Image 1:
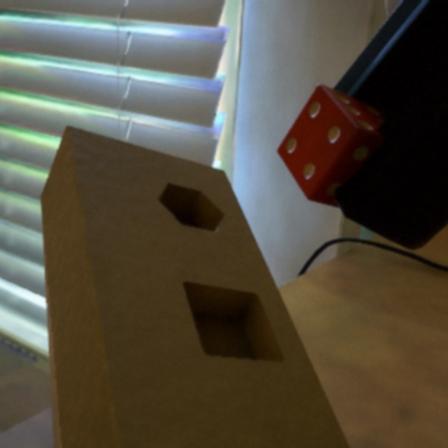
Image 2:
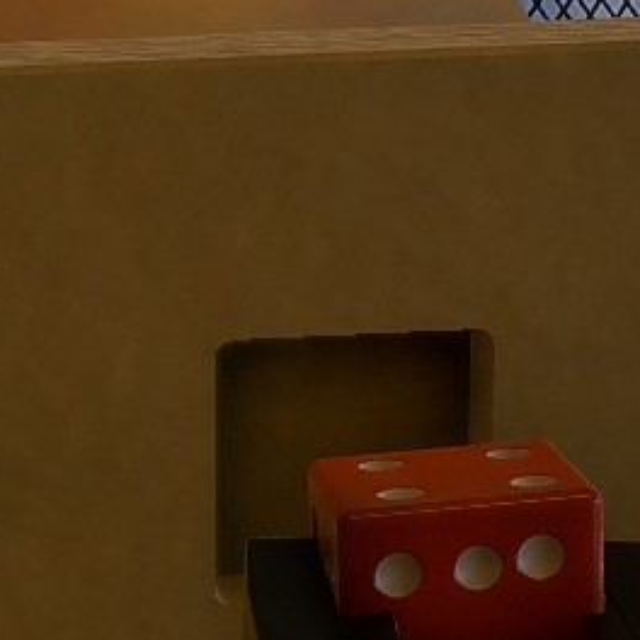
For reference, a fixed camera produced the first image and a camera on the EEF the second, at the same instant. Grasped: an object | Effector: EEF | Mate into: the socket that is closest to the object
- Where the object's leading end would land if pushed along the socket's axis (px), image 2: x=333, y=432
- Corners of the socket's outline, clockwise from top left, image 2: x=209, y=341, x=493, y=328, x=494, y=592, x=215, y=606
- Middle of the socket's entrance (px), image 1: x=233, y=321
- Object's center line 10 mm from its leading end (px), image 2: x=465, y=604
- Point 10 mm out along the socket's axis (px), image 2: x=376, y=498
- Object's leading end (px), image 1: x=321, y=184
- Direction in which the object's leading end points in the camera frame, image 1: [-0.48, 0.71, 0.51]
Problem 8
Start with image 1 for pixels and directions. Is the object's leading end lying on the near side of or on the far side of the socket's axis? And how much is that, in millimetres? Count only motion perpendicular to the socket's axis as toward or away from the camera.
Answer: Near side, 2.9 mm
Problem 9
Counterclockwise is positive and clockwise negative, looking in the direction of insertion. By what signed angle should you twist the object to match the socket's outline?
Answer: -3°
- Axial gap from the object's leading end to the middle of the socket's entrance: 38.5 mm
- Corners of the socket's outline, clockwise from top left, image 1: x=181, y=281, x=257, y=292, x=286, y=361, x=204, y=356
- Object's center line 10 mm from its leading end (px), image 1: x=352, y=137
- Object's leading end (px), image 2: x=431, y=562
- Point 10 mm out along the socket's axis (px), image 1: x=255, y=289
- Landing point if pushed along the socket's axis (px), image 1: x=224, y=325
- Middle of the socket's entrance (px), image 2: x=353, y=468
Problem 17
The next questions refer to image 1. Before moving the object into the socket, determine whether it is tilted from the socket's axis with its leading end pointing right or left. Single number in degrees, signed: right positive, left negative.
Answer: 1
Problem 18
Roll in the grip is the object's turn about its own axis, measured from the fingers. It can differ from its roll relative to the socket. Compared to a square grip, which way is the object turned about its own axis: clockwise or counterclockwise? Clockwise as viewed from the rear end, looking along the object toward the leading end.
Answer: Counterclockwise
